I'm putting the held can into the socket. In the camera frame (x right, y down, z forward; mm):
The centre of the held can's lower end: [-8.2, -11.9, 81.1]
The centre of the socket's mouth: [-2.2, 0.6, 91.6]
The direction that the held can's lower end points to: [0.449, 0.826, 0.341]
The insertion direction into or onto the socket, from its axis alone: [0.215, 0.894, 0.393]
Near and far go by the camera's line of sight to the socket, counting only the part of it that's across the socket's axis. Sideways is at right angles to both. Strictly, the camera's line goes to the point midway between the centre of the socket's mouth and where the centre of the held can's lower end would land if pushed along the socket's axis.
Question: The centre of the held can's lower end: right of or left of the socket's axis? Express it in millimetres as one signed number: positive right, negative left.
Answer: -3.0
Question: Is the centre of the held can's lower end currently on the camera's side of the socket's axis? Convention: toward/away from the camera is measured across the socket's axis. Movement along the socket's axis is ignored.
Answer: Yes
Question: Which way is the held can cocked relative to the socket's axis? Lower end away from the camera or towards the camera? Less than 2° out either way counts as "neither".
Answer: Towards
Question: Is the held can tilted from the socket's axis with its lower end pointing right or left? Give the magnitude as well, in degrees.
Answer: Right, 14°
